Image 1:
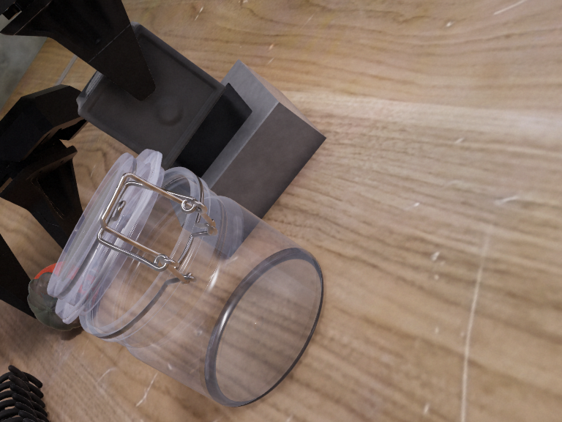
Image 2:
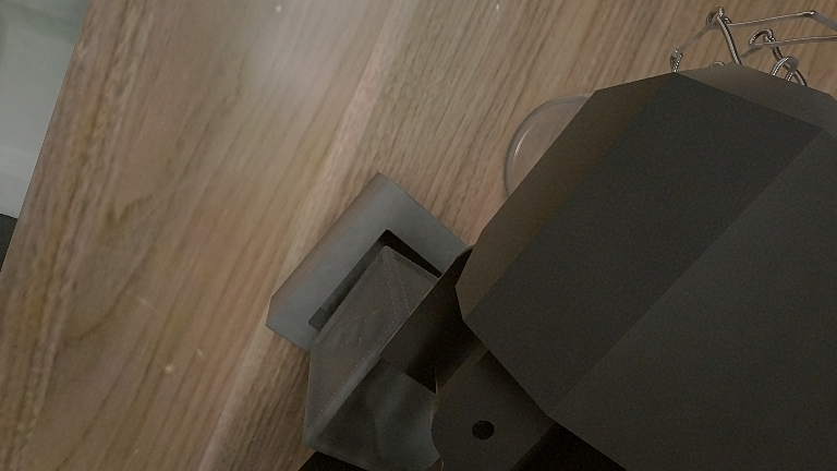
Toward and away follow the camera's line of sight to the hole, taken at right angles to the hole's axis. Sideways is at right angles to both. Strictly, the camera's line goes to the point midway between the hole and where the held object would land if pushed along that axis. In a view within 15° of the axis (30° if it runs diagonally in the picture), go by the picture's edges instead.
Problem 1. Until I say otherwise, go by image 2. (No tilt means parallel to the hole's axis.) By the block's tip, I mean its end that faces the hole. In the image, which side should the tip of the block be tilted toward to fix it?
Left

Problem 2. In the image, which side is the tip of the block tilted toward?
Right

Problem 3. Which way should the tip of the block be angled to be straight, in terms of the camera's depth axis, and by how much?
Away from the camera, 4°

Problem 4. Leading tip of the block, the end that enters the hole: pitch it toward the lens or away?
Away

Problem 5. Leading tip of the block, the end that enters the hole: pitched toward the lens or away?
Toward the lens

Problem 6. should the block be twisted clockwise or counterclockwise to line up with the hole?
clockwise

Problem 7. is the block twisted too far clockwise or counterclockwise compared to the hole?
counterclockwise
